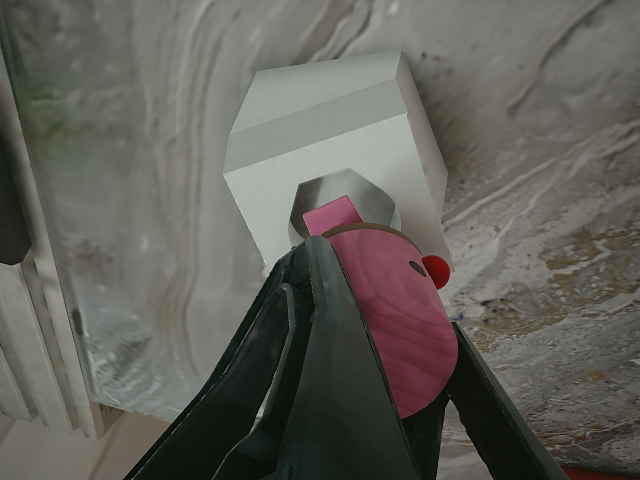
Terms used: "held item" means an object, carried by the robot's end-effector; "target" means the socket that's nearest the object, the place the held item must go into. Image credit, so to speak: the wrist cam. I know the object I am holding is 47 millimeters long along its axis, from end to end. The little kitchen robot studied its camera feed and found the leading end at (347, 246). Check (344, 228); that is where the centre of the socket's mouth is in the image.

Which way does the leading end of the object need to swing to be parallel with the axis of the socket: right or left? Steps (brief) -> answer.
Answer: Leading end at (347, 246)
30 mm back along its center line: (366, 318)
If it were straight, that would be at (357, 321)
The difference has a component of 9.5 px right
At about 4.55 px/mm, that's 9.5 / 4.55 = 2.1 mm
Its rear end leans asin(2.1 / 30) = 4° that way, so its leading end points left
Final answer: right
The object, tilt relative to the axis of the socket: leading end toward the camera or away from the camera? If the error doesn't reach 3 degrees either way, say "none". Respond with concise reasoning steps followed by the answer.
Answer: If it were straight, the object would be seen about 34° from end-on
It's seen about 33° from end-on
Its rear end leans 34 - 33 = 1° toward the camera, so its leading end points away from the camera
Final answer: none
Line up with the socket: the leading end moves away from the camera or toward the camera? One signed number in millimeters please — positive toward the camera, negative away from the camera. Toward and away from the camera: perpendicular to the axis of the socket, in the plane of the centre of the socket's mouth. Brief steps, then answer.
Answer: Leading end at (347, 246), socket at (344, 228)
Gap along the axis ≈ 3.7 mm
Pushed straight in, it lands at (346, 238)
Its miss has a component of 10.2 px away from the camera
Scale that way ≈ 3.25 px/mm
Offset = 10.2 / 3.25 = 3.1 mm
Final answer: 3.1
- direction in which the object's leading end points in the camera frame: [-0.10, -0.52, 0.85]
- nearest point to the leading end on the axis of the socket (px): (345, 236)
